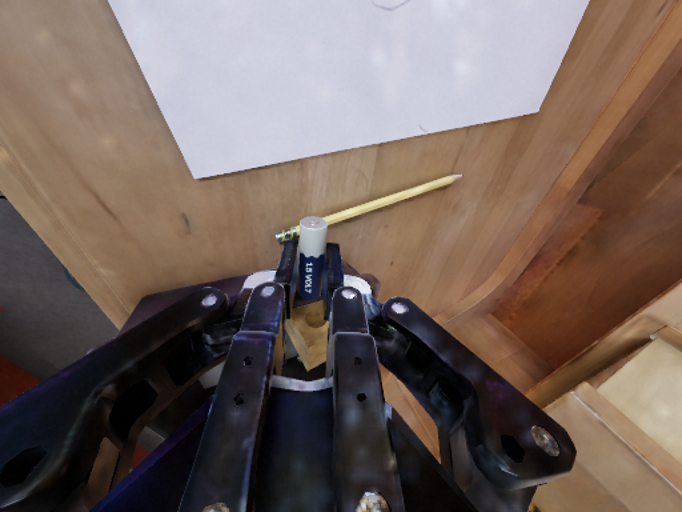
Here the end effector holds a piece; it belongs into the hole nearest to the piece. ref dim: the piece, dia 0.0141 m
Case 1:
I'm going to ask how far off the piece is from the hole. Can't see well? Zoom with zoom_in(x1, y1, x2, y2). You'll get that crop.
zoom_in(230, 200, 390, 360)
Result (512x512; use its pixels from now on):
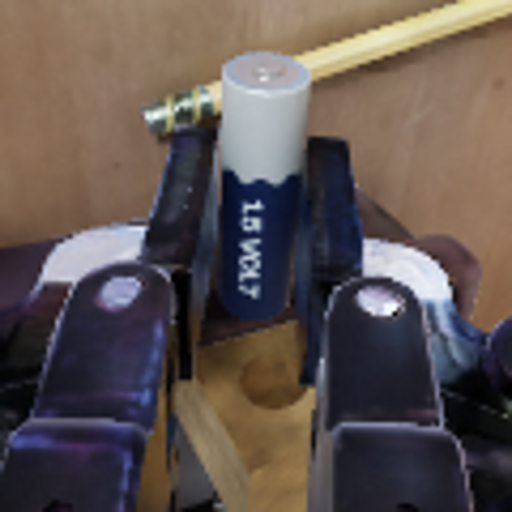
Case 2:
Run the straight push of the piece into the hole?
No. Swing the piece's back end 2.3 deg nearer to the camera, pivoting on its leading end. Shift the piece 5 mm to the right. Then push it straight in.
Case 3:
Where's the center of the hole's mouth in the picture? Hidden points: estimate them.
(274, 379)
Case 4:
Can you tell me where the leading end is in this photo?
(255, 295)
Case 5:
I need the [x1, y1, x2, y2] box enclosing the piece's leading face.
[219, 271, 291, 321]
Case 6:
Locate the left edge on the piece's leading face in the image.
(219, 294)
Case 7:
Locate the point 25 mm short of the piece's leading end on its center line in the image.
(260, 193)
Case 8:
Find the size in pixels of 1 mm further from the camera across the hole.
3.8
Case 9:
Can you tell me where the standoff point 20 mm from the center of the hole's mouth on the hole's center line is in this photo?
(279, 318)
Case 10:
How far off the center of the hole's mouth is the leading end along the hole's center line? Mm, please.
26 mm
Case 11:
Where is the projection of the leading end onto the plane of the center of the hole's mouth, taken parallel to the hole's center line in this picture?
(251, 377)
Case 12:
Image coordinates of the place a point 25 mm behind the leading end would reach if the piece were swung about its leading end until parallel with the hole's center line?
(259, 197)
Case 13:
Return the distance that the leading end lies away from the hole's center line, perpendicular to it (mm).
5 mm
